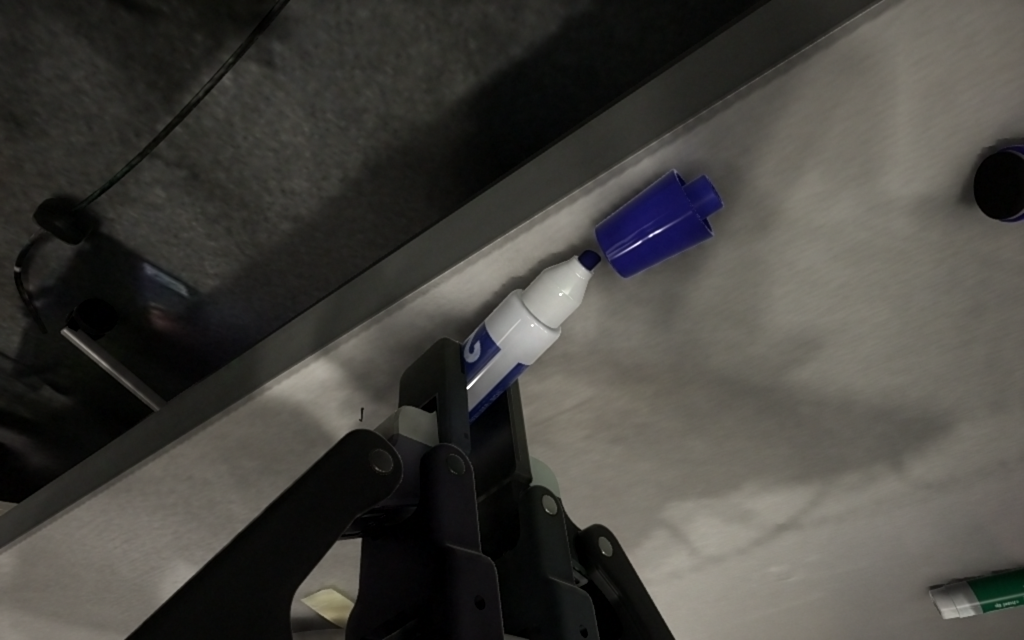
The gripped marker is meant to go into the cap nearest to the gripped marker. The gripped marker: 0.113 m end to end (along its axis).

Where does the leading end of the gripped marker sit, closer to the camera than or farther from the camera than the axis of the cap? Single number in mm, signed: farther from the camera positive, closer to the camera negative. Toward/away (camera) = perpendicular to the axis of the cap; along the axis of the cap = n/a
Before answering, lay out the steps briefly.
Leading end at (597, 252), cap at (611, 252)
Gap along the axis ≈ 2.5 mm
Pushed straight in, it lands at (606, 247)
Its miss has a component of 2.2 px closer to the camera
Scale that way ≈ 0.96 px/mm
Offset = 2.2 / 0.96 = 2.3 mm
Answer: -2.3
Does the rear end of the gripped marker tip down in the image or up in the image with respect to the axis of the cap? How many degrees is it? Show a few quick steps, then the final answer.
Leading end at (597, 252)
30 mm back along its center line: (518, 333)
If it were straight, that would be at (505, 309)
The difference has a component of 27.0 px down in the image
At about 3.71 px/mm, that's 27.0 / 3.71 = 7.3 mm
Its rear end leans asin(7.3 / 30) = 14° that way, so its leading end points up in the image
Answer: down, 14°
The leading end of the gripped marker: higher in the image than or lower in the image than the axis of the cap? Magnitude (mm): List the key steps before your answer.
Leading end at (597, 252), cap at (611, 252)
Gap along the axis ≈ 2.5 mm
Pushed straight in, it lands at (606, 247)
Its miss has a component of 7.0 px up in the image
Scale that way ≈ 3.99 px/mm
Offset = 7.0 / 3.99 = 1.8 mm
Answer: higher, 1.8 mm
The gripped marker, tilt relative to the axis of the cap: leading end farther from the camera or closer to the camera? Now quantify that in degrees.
farther, 5°
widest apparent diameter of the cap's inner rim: 53 px
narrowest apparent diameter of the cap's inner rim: 13 px
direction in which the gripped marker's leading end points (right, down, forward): [0.66, -0.68, -0.33]
